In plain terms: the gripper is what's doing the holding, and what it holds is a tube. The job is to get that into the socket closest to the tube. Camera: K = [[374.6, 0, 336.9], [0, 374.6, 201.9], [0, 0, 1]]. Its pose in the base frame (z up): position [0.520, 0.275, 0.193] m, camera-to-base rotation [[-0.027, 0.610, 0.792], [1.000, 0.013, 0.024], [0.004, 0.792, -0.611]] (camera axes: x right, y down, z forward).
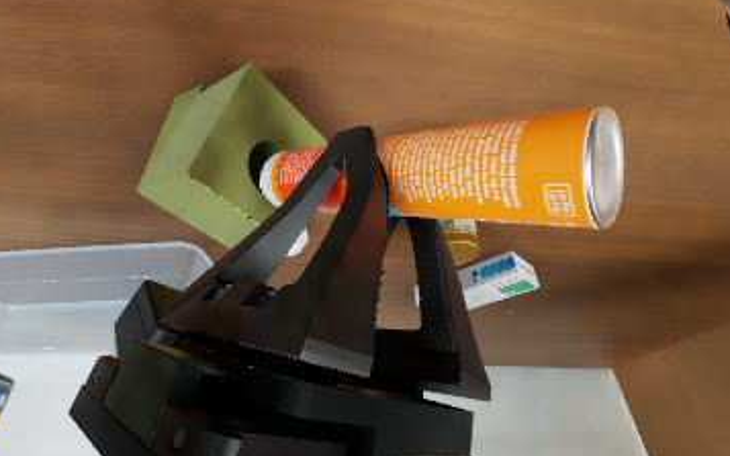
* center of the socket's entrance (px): (272, 169)
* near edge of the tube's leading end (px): (260, 186)
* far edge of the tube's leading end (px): (307, 174)

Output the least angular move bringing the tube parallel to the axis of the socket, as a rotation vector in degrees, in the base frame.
[-9, -6, -3]
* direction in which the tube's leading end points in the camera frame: [-0.66, -0.02, 0.75]
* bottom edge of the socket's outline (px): (280, 197)

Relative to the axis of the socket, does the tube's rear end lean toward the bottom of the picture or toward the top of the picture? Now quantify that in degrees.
6 deg down

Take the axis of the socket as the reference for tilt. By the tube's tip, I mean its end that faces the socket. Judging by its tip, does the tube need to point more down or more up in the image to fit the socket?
down

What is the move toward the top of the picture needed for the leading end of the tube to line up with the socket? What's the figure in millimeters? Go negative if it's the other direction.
6.9
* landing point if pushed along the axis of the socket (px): (275, 182)
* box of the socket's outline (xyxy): [248, 140, 294, 197]

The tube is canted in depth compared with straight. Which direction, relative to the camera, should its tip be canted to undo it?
Toward the camera

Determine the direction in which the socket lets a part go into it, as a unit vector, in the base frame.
[0.61, -0.74, -0.30]
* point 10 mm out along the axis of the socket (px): (285, 165)
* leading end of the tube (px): (284, 180)
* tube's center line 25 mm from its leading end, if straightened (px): (322, 171)
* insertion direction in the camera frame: [-0.75, 0.12, 0.65]
